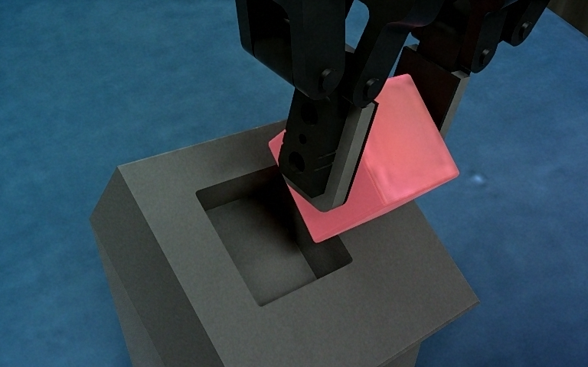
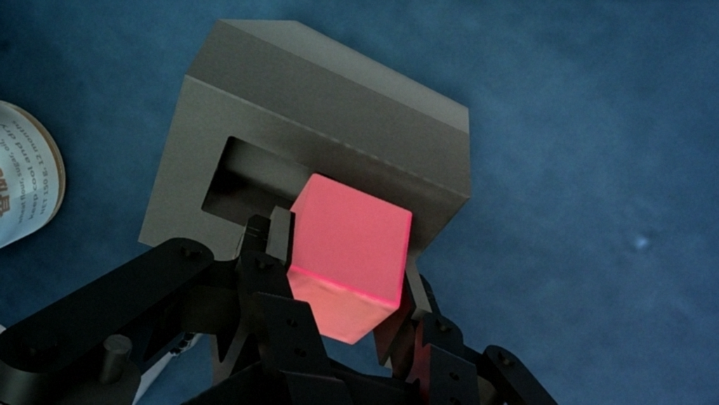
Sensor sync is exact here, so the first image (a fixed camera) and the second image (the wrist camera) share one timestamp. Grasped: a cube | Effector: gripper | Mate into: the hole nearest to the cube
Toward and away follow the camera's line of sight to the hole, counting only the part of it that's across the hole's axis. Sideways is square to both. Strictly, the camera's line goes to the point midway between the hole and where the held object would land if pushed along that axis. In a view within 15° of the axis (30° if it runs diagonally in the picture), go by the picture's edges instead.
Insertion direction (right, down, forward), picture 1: [-0.46, 0.49, 0.74]
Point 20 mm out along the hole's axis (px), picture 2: (254, 239)
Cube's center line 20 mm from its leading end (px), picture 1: (366, 155)
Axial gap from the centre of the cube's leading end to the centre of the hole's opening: 3.6 mm
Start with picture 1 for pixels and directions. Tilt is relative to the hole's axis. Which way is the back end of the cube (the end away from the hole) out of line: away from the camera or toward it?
Toward it
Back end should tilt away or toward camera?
away
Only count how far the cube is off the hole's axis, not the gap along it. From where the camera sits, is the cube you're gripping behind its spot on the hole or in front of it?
Behind
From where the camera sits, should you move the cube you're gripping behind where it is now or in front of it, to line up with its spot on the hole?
In front
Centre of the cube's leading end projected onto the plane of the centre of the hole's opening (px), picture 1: (323, 184)
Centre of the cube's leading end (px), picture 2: (343, 217)
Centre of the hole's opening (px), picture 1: (276, 227)
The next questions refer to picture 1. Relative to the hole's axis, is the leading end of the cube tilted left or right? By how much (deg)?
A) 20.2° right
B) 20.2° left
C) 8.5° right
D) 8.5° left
D
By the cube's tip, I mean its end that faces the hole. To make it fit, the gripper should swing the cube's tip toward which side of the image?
Right
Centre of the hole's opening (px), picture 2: (268, 196)
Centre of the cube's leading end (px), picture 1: (329, 179)
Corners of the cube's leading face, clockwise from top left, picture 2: (313, 170), (413, 211), (369, 257), (280, 223)
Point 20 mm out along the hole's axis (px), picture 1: (307, 197)
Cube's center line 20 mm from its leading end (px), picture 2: (333, 267)
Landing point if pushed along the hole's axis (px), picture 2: (345, 210)
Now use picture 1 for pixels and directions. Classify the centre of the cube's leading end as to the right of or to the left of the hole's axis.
Right
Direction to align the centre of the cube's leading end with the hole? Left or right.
Left
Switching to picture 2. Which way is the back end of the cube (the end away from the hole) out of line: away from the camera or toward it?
Away from the camera
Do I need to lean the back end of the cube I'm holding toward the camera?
Yes.
